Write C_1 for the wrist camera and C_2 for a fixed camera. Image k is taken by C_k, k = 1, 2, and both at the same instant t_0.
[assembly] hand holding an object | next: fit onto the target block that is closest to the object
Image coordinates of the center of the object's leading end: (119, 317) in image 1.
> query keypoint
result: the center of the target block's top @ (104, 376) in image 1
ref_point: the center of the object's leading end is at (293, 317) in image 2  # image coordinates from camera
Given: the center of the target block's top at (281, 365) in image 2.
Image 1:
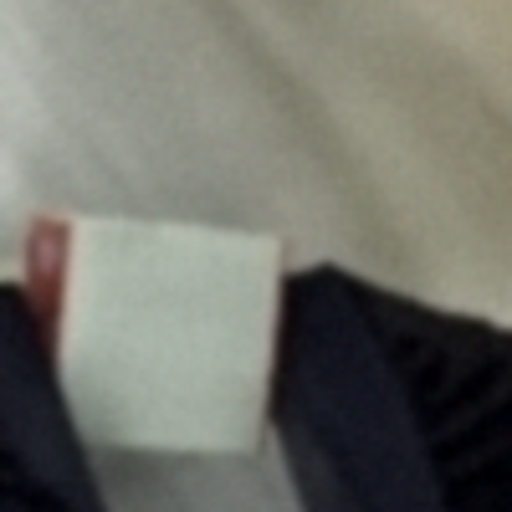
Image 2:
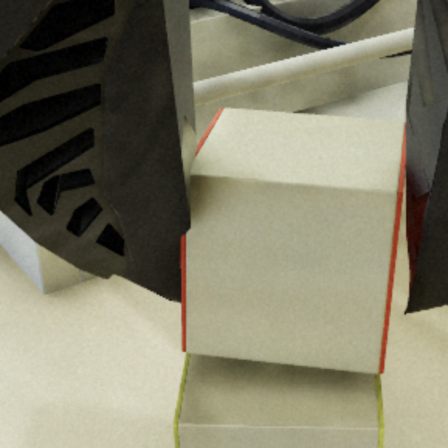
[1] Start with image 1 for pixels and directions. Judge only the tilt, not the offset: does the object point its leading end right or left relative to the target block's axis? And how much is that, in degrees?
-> Left, 3°
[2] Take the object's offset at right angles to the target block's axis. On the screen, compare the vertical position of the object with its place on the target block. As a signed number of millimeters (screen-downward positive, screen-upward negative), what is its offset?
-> -10 mm
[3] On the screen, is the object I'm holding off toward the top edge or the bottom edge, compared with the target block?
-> top
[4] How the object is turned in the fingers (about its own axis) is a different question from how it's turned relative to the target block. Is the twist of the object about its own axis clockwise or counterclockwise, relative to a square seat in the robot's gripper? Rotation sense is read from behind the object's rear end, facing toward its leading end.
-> Clockwise
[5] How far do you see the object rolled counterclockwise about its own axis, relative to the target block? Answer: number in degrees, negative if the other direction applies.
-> -6
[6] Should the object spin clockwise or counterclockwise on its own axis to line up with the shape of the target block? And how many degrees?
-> Counterclockwise, 6°
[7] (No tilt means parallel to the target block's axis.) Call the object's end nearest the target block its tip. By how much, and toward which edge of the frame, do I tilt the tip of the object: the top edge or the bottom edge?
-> 4° toward the top edge
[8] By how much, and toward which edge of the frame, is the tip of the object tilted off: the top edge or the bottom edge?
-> 4° toward the bottom edge
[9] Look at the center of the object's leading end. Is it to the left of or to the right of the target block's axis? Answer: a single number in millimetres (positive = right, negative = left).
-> 2
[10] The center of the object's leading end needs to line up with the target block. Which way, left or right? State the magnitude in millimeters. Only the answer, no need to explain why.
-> Left, 2 mm
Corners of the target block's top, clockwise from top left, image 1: (5, 284), (203, 279), (199, 463), (5, 471)
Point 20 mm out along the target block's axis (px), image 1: (129, 406)
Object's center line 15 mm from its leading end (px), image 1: (143, 328)
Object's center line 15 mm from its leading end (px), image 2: (297, 231)
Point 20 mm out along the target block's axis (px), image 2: (280, 252)
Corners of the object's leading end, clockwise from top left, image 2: (217, 267), (392, 284), (383, 376), (181, 353)
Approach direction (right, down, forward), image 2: [0.04, 0.83, 0.55]
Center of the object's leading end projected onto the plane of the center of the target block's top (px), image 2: (293, 330)
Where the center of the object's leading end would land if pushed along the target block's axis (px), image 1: (116, 314)
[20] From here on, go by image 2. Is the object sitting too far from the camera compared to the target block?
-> Yes
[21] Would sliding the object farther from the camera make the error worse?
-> Yes
